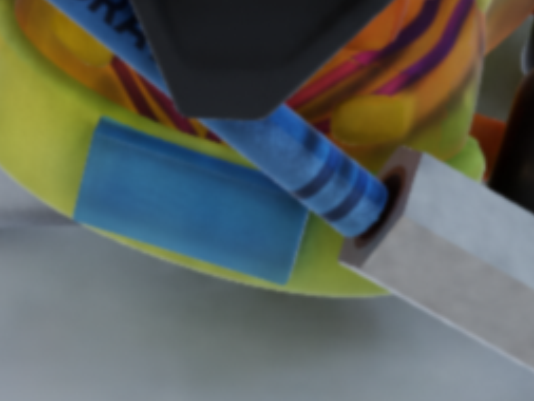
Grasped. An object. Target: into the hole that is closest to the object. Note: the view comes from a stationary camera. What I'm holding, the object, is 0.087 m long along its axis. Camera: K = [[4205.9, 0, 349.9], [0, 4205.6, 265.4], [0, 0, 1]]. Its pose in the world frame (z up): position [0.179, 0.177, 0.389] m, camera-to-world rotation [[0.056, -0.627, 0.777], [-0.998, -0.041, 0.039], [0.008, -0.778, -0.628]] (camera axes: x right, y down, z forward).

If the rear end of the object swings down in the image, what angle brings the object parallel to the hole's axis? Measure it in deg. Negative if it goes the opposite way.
8
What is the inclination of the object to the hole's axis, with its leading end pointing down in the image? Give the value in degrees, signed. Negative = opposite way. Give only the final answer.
8
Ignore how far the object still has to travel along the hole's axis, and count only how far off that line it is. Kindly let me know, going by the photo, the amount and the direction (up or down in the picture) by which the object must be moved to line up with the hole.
Up, 1.5 mm
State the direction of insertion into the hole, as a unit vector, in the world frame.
[0.00, -0.83, -0.55]
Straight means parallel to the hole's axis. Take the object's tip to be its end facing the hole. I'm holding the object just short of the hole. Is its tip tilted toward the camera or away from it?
Away from the camera.
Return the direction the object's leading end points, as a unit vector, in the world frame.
[0.08, -0.69, -0.72]
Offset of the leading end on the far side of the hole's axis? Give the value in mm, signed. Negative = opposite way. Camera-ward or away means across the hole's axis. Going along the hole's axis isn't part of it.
-0.5
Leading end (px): (365, 211)
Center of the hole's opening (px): (379, 206)
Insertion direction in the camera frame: [0.83, 0.46, 0.31]
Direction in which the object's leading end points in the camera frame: [0.69, 0.54, 0.48]
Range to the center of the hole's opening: 56.2 cm
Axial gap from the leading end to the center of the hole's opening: 1.6 mm
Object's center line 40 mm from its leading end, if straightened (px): (111, 67)
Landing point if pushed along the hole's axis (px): (375, 216)
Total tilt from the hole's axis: 13°
